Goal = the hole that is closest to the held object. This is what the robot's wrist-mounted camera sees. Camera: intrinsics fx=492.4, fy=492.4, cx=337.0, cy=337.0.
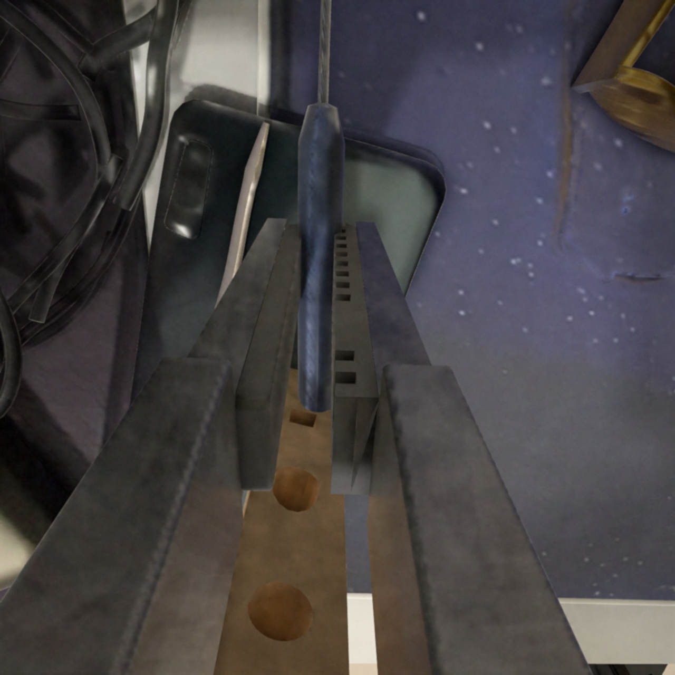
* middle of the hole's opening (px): (295, 488)
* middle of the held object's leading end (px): (318, 399)
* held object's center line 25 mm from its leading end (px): (320, 280)
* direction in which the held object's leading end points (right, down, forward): [-0.03, 0.93, 0.37]
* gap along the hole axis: 17.0 mm
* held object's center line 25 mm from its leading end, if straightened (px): (353, 284)
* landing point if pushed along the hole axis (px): (297, 467)
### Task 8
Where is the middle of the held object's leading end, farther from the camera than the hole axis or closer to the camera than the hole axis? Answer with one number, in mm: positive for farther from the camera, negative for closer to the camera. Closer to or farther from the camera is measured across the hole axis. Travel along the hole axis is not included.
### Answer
7.0
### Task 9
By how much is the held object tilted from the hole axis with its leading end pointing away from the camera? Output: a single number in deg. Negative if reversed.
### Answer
4
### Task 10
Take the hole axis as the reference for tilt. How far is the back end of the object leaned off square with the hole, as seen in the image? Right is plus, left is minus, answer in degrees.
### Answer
-14°
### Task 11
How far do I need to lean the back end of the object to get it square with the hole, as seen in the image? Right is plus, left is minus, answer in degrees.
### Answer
14°
